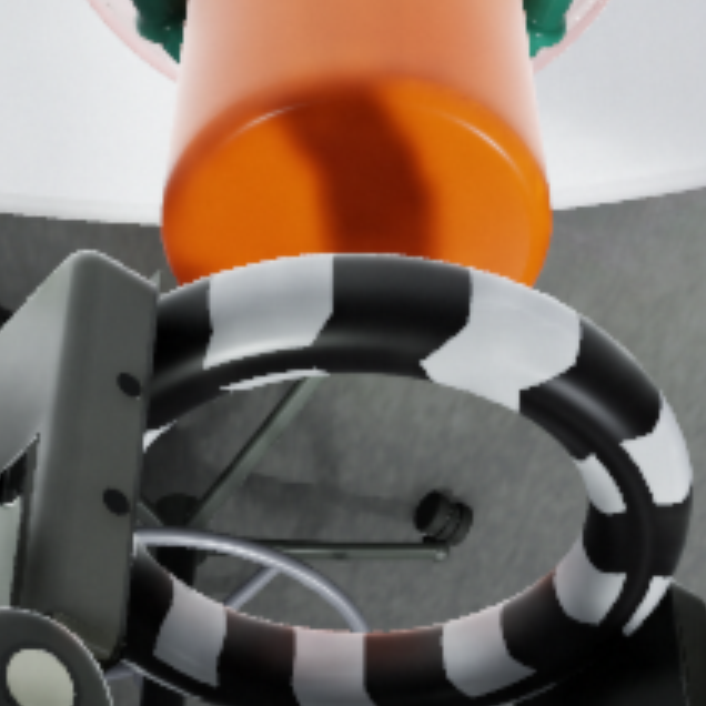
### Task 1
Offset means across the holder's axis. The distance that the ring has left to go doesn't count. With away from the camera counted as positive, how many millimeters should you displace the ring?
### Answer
-2.2 mm
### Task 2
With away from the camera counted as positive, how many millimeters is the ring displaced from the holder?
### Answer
2.2 mm
